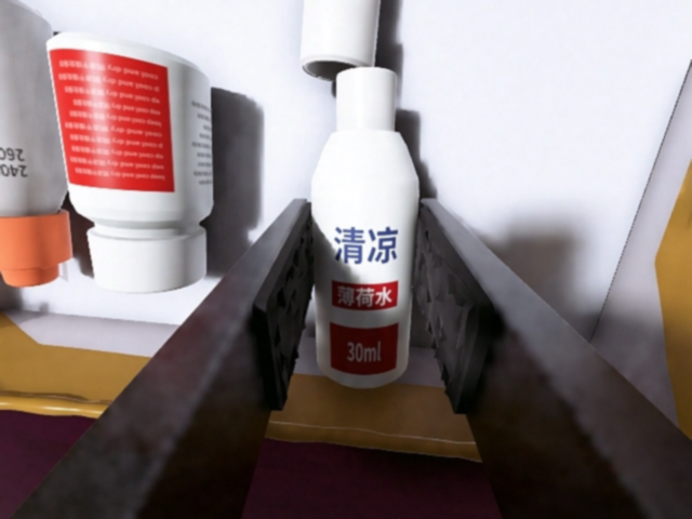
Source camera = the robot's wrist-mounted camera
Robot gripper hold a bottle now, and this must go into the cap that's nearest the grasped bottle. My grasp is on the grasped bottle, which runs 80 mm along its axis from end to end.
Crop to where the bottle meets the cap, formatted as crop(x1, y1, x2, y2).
crop(240, 0, 570, 330)
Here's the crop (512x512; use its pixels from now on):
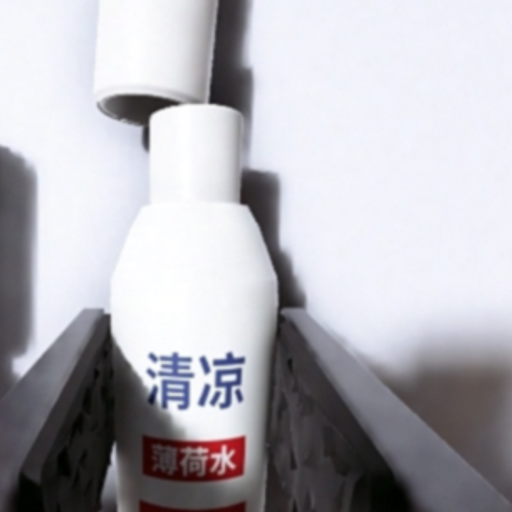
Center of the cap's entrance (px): (150, 112)
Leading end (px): (196, 117)
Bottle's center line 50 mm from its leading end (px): (191, 422)
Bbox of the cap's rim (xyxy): [105, 95, 194, 126]
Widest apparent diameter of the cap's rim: 90 px
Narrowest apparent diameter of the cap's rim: 28 px
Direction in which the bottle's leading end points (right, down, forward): [0.00, -0.96, -0.29]
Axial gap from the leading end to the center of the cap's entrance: 0.1 cm
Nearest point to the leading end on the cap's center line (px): (149, 121)
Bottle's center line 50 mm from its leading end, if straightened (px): (163, 423)
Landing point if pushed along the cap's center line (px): (197, 107)
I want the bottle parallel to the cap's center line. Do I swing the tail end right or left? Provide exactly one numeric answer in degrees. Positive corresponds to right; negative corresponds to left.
-5.9
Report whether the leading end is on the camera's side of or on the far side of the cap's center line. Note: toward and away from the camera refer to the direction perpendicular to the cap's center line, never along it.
Camera's side
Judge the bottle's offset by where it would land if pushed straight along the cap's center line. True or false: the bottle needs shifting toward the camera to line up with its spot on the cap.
False
